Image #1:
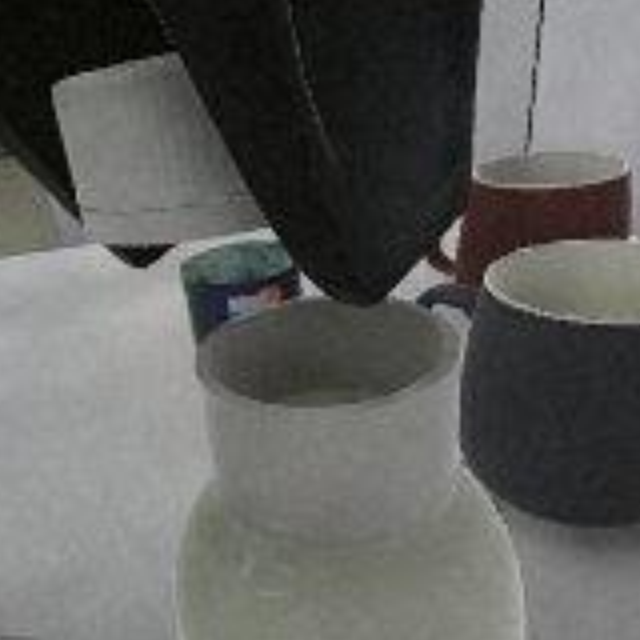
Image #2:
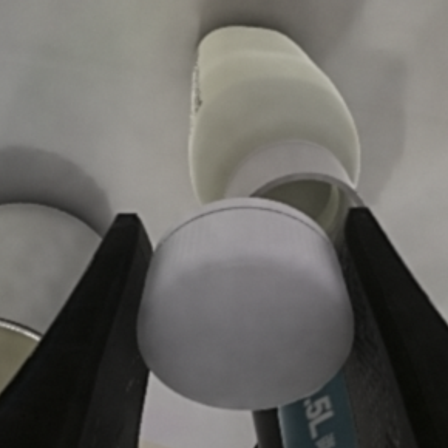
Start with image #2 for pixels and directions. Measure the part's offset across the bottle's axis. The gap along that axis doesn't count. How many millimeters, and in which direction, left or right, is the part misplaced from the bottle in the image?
14 mm, left
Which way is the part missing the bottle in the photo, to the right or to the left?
It's missing it to the left.
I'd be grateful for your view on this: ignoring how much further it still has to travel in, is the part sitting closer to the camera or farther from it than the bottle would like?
closer
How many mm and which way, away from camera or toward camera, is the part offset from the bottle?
4 mm toward the camera.
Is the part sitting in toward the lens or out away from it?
in
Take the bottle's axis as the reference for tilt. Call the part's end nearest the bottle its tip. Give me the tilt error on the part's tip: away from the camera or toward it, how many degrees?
Away from the camera, 2°
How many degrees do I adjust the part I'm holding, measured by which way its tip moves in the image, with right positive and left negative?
-4°
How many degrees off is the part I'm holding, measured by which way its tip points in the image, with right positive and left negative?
4°
